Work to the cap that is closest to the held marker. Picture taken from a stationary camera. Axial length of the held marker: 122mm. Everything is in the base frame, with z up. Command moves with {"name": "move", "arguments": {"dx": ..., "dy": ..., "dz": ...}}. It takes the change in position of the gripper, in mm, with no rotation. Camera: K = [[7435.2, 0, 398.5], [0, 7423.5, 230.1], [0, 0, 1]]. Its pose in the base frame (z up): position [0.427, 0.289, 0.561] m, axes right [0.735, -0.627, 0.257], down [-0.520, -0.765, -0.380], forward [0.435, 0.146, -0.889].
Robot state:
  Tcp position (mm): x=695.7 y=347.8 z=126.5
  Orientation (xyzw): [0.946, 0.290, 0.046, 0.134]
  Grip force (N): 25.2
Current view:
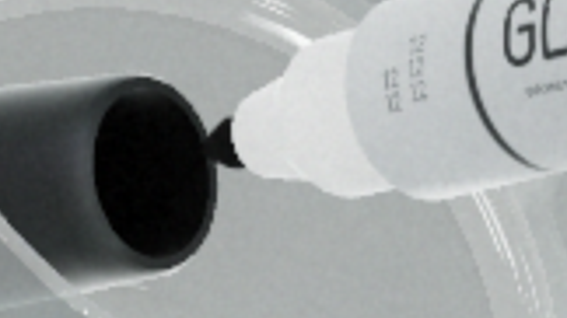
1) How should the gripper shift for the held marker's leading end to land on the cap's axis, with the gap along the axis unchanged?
{"name": "move", "arguments": {"dx": 0.6, "dy": -1.2, "dz": -1.0}}
